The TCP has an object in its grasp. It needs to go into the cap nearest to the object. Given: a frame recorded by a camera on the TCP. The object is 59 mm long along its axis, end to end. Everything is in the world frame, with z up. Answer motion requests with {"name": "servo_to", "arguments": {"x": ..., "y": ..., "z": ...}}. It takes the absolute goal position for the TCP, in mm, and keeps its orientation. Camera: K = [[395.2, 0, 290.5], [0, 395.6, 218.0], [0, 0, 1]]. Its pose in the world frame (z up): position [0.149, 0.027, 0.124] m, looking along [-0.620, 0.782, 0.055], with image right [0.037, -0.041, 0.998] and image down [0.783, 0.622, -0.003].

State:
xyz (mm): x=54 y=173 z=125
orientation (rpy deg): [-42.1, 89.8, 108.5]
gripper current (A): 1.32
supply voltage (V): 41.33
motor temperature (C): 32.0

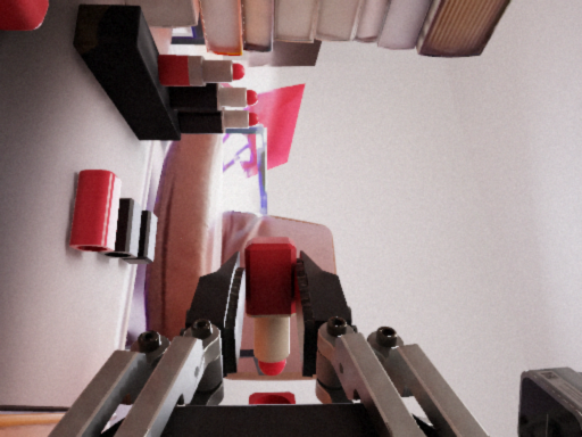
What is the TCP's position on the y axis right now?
173
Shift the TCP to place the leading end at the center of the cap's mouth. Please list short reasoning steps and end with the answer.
Now at x=54 y=173 z=125
Move by x=12 y=6 z=0
x: 54 + 12 = 66
y: 173 + 6 = 179
z: 125 + 0 = 125
=> {"name": "servo_to", "arguments": {"x": 66, "y": 179, "z": 125}}
